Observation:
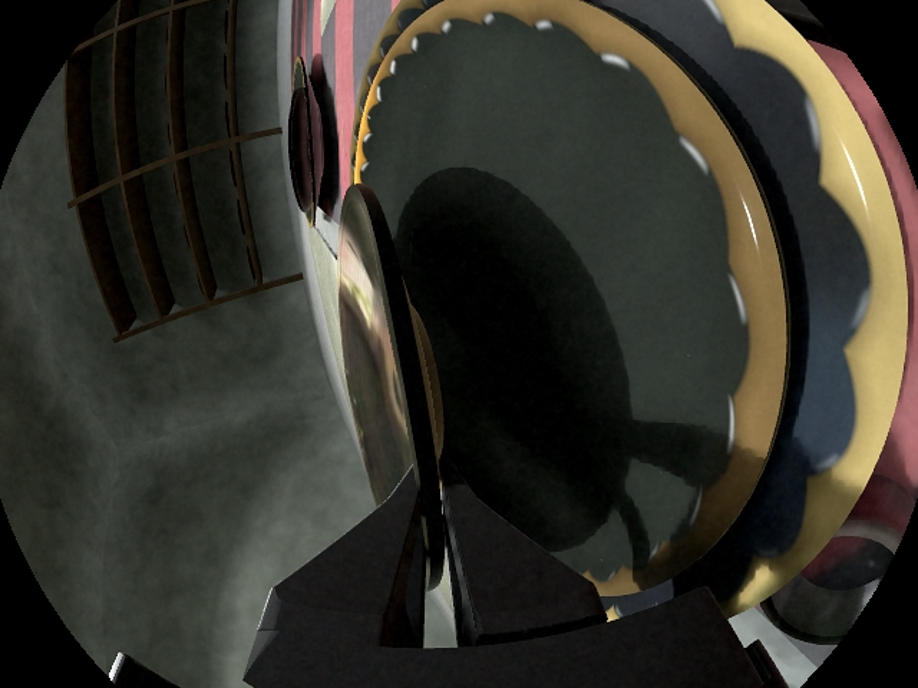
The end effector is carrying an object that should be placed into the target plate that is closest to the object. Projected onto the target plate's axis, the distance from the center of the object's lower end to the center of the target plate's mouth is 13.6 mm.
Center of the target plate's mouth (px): [434, 327]
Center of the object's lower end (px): [412, 384]
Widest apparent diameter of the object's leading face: 172 px
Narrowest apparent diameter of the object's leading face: 45 px
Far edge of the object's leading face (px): [395, 385]
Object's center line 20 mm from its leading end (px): [378, 389]
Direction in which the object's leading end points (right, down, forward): [0.91, -0.13, 0.40]
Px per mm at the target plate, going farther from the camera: 0.7
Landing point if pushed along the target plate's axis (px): [433, 376]
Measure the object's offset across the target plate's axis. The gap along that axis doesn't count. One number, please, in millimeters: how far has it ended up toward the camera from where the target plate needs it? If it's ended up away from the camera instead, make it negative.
-27.0 mm
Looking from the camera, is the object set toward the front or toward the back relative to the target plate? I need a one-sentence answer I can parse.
It is set toward the back.
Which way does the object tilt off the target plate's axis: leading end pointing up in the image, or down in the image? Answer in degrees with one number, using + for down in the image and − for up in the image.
9
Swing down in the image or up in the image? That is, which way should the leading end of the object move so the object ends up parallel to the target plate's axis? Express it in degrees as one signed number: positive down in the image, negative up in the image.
-9
